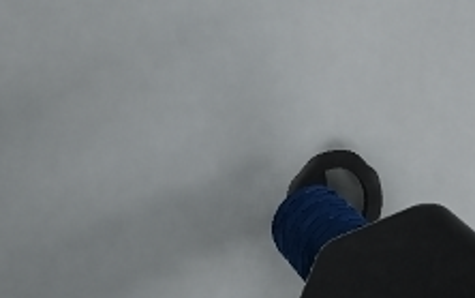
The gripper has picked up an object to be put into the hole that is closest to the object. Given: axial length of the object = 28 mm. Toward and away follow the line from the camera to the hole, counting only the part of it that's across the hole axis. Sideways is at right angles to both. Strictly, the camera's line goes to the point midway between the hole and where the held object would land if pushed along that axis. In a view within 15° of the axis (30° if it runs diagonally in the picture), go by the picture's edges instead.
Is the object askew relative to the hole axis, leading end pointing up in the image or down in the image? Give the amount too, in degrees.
8° up
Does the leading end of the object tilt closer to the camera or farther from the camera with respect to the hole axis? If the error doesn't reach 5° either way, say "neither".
neither
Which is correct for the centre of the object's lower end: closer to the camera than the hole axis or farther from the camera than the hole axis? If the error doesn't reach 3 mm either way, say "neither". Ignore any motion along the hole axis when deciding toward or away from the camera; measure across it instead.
Closer
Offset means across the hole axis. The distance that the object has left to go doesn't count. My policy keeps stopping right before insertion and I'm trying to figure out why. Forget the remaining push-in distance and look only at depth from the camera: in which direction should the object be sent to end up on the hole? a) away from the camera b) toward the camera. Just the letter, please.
a
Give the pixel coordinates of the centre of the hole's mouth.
(334, 206)
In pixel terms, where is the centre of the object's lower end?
(307, 221)
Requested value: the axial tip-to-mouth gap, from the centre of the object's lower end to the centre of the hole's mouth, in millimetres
7.8
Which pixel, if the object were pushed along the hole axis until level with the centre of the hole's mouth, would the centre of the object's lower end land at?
(274, 204)
